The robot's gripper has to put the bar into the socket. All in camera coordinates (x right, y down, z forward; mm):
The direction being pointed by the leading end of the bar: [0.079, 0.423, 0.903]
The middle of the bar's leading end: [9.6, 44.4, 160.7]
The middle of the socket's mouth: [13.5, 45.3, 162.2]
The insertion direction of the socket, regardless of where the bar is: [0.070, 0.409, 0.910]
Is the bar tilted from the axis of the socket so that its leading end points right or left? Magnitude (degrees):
1 degree right

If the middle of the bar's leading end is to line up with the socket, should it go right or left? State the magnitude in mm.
3.7 mm right

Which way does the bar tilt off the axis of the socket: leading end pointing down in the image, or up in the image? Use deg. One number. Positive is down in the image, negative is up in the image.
1
